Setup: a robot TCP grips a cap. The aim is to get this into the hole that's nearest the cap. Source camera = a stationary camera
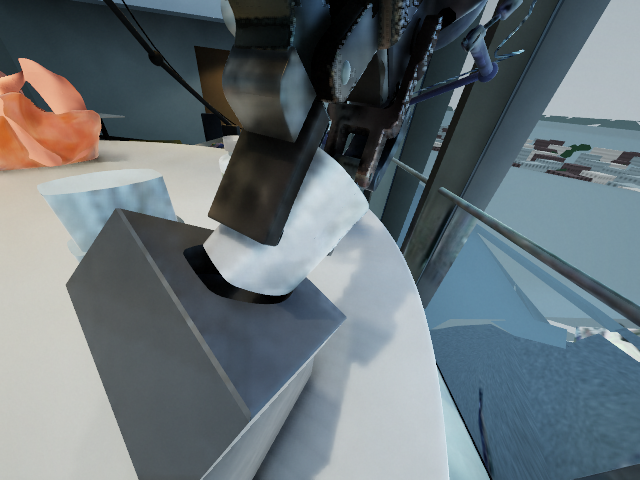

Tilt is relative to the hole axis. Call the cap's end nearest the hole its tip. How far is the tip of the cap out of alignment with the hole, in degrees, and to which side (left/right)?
4 degrees, left

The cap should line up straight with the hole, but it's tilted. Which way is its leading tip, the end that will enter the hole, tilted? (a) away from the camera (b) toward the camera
a

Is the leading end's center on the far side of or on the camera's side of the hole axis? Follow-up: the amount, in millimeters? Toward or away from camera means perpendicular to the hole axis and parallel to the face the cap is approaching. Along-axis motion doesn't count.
far side, 2 mm

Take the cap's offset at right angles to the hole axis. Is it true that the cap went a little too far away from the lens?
Yes
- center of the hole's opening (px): [251, 271]
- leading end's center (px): [259, 265]
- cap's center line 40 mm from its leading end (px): [329, 188]
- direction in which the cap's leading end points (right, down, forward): [-0.68, 0.73, 0.13]
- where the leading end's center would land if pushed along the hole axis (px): [255, 271]
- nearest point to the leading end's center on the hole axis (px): [256, 265]
